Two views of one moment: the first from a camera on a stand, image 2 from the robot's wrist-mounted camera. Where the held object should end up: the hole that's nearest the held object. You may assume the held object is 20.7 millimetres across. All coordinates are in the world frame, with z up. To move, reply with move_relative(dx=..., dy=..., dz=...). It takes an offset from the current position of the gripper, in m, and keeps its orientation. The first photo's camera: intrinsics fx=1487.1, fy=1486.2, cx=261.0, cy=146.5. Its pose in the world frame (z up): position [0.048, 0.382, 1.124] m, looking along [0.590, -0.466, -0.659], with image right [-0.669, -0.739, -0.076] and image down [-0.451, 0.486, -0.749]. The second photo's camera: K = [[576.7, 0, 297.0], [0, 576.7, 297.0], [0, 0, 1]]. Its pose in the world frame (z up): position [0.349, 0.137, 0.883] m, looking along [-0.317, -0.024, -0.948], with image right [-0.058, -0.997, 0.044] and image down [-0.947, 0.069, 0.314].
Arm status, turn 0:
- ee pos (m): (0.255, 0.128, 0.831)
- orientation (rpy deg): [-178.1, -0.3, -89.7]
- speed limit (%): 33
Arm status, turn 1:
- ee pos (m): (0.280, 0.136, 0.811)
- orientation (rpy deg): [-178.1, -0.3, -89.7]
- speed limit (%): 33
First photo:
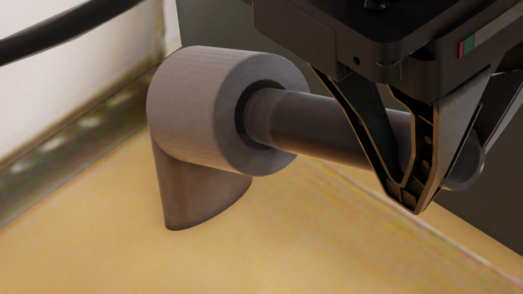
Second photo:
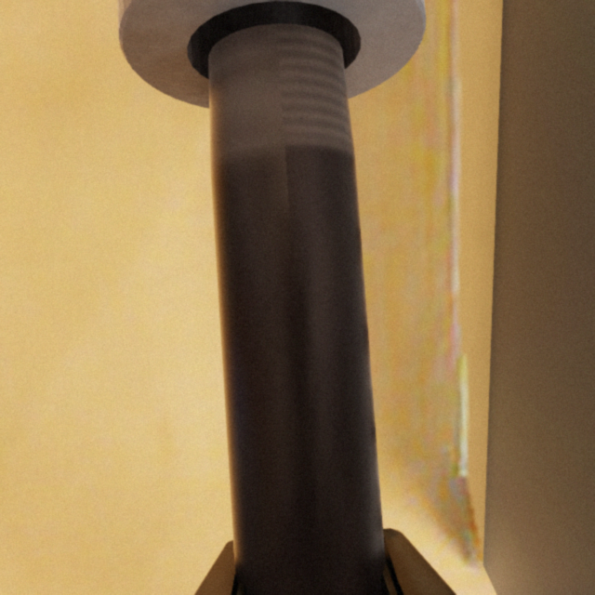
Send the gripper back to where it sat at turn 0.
move_relative(dx=-0.025, dy=-0.008, dz=0.020)
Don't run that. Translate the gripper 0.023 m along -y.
move_relative(dx=0.000, dy=-0.023, dz=0.000)
